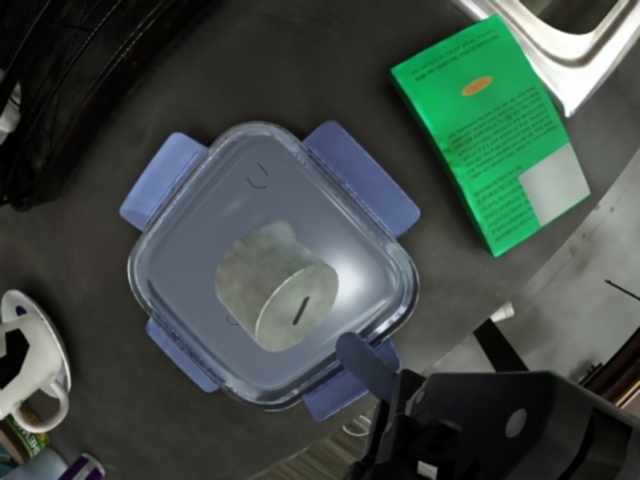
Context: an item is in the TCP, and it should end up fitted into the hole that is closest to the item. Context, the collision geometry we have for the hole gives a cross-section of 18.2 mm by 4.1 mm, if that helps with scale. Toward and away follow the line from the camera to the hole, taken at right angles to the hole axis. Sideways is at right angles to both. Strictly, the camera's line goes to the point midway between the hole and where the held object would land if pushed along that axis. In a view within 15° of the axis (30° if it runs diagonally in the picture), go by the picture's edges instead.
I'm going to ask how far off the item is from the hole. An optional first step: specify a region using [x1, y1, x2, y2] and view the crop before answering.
[260, 280, 400, 420]
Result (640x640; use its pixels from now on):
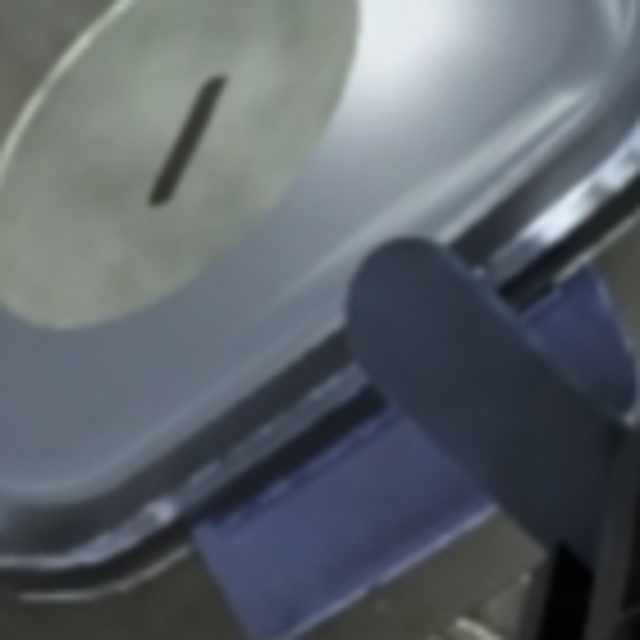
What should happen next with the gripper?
Tilt the item's back end 3 degrees toward the top of the picture and 5 degrees further from the camera, pivoting on its leading end. Move the item 2.1 mm toward the bottom of the picture and 2.5 mm nearer to the camera. Then push it straight in.
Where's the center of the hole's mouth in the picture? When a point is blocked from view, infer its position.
(187,142)
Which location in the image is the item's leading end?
(361,269)
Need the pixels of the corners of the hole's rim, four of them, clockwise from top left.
(206,77), (230,75), (168,203), (144,207)
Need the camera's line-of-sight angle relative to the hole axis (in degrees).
60
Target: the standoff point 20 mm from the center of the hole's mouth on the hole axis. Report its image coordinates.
(307,248)
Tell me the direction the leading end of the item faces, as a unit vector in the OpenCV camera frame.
[-0.61, -0.45, 0.65]
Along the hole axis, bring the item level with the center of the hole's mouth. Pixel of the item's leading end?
(207,135)
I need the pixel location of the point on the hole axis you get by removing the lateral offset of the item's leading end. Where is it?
(341,278)
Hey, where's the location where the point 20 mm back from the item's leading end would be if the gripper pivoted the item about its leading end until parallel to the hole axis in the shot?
(498,384)
